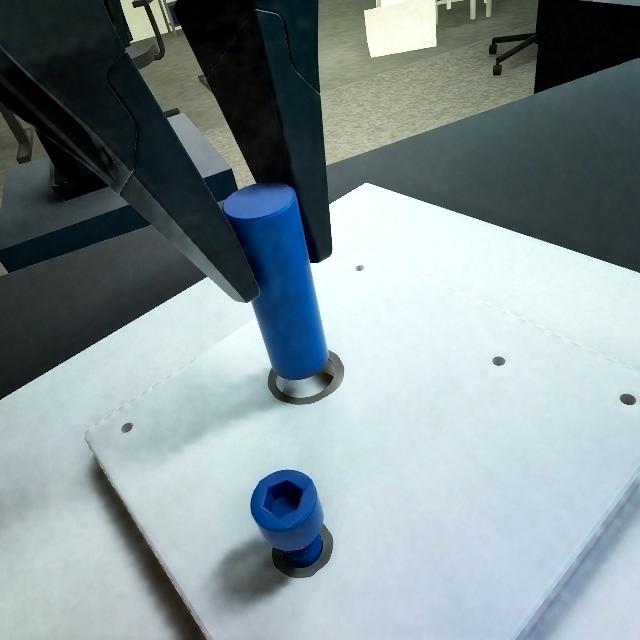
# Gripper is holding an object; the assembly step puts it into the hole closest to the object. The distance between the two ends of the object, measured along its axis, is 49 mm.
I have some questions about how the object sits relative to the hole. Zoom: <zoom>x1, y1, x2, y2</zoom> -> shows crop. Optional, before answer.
<zoom>90, 130, 440, 480</zoom>
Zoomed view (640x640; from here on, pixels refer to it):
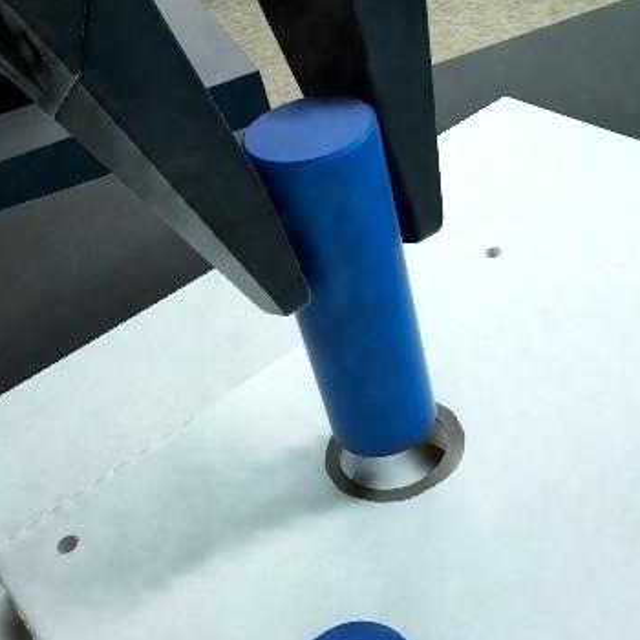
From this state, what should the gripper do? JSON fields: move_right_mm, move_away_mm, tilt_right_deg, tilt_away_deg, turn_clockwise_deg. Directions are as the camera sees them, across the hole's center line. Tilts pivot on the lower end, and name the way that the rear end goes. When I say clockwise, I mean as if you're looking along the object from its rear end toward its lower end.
{"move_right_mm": 0.2, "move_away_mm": -0.2, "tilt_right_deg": -1, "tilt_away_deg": 2, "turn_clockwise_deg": 0}
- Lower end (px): (384, 418)
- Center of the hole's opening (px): (393, 446)
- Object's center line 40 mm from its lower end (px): (324, 195)
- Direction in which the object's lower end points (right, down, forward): [0.15, 0.73, 0.67]
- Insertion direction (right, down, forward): [0.18, 0.74, 0.64]
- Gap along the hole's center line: 6 mm
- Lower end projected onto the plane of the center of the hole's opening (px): (392, 445)
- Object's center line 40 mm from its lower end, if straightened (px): (318, 192)
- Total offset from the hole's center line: 0 mm
